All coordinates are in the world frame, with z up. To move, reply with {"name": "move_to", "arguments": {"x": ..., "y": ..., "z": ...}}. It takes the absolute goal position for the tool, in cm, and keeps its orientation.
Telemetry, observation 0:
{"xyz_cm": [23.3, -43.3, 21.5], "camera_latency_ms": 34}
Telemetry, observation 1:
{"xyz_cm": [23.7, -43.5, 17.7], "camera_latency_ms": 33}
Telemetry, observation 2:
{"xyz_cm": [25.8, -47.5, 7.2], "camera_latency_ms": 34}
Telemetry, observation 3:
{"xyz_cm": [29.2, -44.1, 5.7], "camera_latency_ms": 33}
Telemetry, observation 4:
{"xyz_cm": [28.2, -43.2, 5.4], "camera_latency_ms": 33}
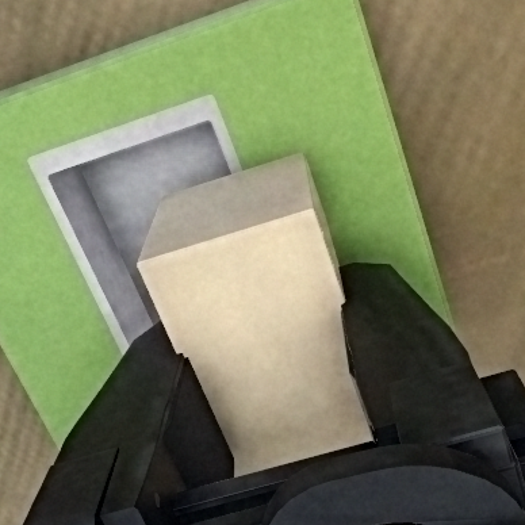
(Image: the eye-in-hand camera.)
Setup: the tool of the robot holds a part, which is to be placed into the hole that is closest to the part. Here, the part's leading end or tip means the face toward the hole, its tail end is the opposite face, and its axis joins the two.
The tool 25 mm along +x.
{"name": "move_to", "arguments": {"x": 30.7, "y": -43.2, "z": 5.4}}
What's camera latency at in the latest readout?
33 ms
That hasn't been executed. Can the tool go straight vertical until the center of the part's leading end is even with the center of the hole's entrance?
{"name": "move_to", "arguments": {"x": 28.2, "y": -43.2, "z": 5.3}}
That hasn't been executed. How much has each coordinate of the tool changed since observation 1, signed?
[4.5, 0.3, -12.3]
